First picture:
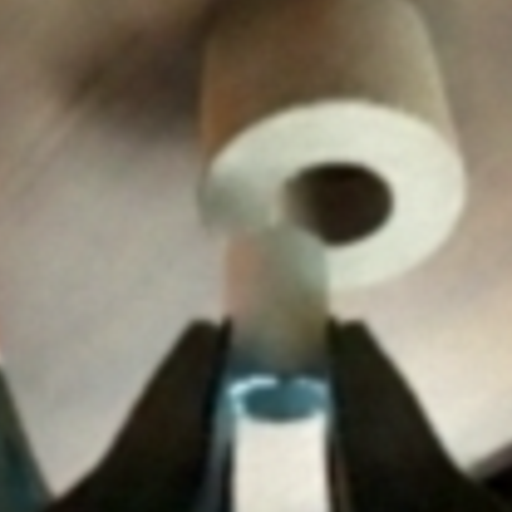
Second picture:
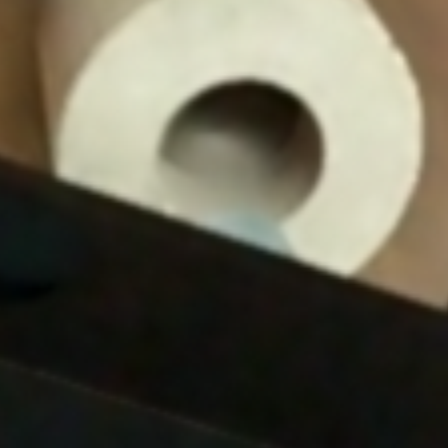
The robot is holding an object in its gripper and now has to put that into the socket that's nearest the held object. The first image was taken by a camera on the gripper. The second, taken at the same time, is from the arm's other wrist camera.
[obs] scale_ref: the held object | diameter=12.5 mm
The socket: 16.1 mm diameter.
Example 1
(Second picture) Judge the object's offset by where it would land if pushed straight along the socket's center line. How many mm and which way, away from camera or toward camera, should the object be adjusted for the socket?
6.2 mm toward the camera.

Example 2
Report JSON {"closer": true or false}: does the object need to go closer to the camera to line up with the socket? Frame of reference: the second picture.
{"closer": true}

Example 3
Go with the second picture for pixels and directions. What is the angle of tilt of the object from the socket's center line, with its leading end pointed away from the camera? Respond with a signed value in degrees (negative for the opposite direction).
-4
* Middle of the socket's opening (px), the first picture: [333, 206]
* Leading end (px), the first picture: [275, 252]
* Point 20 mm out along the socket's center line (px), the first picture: [345, 331]
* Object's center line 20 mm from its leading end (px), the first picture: [279, 399]
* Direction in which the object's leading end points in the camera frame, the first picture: [-0.03, -0.69, 0.72]
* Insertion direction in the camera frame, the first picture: [-0.03, -0.61, 0.79]
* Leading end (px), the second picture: [226, 269]
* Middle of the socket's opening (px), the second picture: [241, 159]
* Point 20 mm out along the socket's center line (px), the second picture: [278, 263]
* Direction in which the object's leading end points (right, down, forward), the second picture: [-0.23, -0.53, 0.81]
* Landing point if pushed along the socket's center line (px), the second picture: [214, 229]
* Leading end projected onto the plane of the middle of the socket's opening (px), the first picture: [274, 208]
